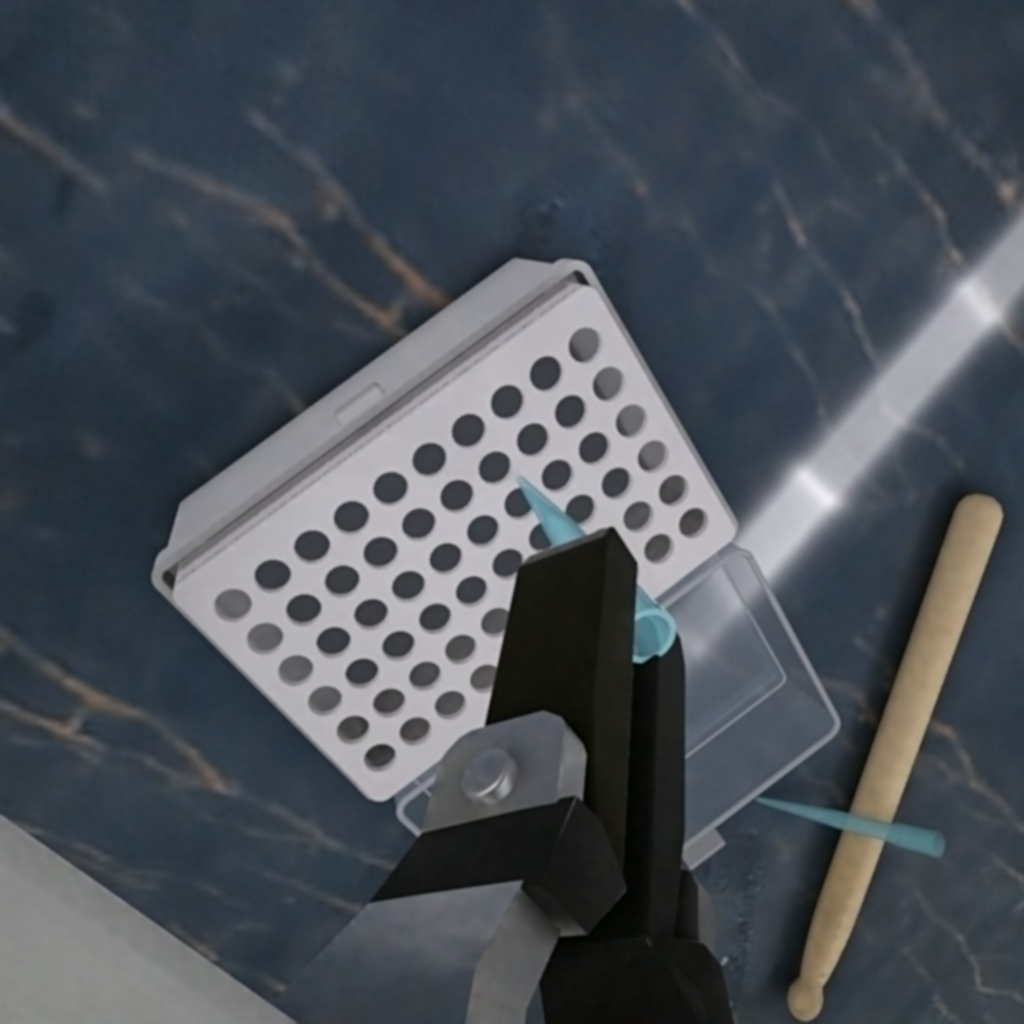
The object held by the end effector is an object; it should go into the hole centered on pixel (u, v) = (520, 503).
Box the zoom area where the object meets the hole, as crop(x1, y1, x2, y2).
crop(440, 420, 580, 560)
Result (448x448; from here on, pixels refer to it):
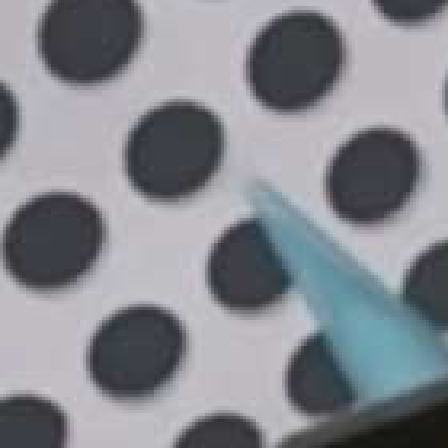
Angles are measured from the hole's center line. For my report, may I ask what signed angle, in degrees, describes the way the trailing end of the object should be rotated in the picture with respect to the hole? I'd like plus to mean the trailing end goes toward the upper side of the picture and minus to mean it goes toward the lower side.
+4°
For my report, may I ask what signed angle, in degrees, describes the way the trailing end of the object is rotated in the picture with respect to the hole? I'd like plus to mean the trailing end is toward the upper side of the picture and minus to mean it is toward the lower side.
-4°
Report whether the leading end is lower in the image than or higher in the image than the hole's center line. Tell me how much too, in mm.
6 mm higher
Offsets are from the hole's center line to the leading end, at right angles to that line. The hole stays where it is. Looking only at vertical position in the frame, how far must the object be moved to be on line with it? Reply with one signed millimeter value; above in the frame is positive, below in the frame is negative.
-6 mm
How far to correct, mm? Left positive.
-1 mm
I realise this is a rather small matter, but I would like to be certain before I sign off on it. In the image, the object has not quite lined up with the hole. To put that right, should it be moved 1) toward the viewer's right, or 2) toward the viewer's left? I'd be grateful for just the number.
1
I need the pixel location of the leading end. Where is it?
(254, 187)
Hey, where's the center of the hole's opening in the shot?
(259, 268)
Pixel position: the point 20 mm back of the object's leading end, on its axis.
(344, 295)
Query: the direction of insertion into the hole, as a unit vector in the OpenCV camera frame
[-0.27, -0.32, 0.91]
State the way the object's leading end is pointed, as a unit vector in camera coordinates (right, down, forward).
[-0.28, -0.38, 0.88]
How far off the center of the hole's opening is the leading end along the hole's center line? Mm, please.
1 mm
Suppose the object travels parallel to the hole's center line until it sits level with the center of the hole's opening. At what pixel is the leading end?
(248, 181)
